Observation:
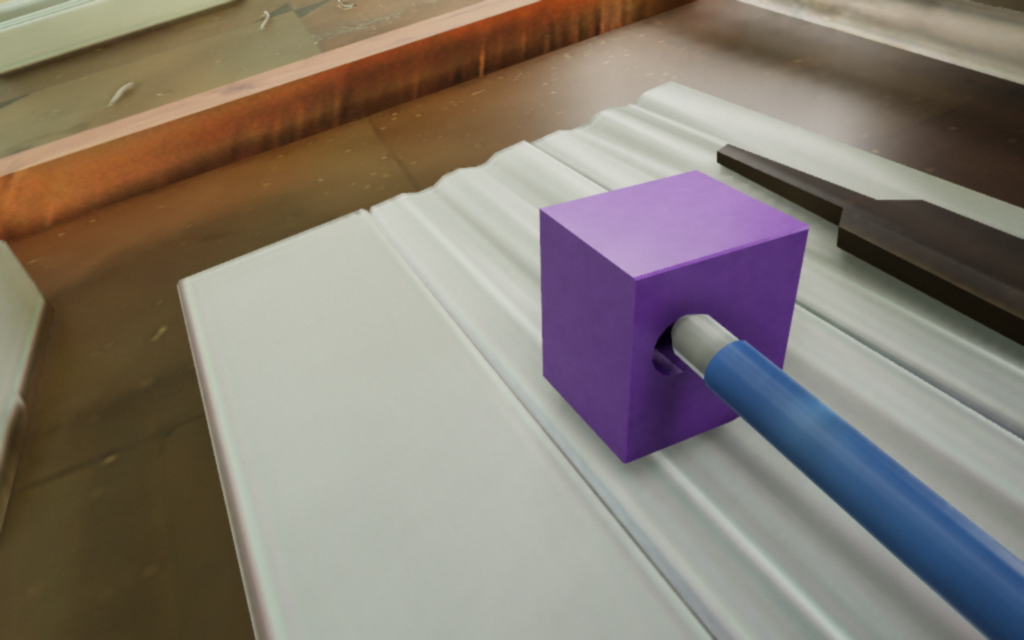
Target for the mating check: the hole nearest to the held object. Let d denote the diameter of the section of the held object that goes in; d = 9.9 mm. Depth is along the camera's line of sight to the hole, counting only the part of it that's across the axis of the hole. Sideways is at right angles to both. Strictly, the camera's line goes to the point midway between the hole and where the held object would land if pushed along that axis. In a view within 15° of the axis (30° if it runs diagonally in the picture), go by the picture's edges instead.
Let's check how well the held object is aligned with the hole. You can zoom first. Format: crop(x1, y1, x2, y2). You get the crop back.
crop(600, 240, 840, 480)
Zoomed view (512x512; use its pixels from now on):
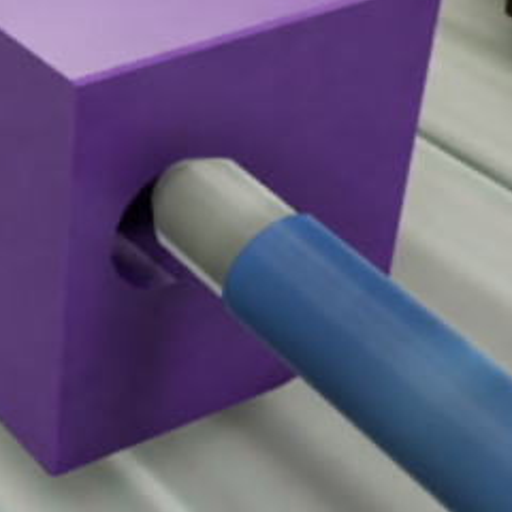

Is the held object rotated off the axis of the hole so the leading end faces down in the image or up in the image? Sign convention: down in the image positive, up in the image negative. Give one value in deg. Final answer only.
-2

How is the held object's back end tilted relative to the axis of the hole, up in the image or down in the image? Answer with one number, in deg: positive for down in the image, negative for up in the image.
2

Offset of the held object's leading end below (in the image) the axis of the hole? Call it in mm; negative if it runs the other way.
-3.1

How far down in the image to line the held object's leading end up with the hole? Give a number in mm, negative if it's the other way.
3.1

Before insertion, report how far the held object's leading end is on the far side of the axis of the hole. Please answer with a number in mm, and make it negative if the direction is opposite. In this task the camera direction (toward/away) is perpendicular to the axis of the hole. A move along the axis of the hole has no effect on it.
-5.6

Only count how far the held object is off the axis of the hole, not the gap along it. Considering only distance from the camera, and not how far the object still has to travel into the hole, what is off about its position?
It is too close to the camera

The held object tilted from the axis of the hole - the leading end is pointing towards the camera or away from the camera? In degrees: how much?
5° towards
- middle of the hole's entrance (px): (172,227)
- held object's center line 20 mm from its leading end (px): (344,327)
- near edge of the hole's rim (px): (133,197)
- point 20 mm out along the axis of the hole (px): (330,352)
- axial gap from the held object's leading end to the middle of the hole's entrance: 2.1 mm
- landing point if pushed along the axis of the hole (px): (160,173)
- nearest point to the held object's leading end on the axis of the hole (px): (187,239)
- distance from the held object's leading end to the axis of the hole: 6.4 mm
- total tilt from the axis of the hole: 5°
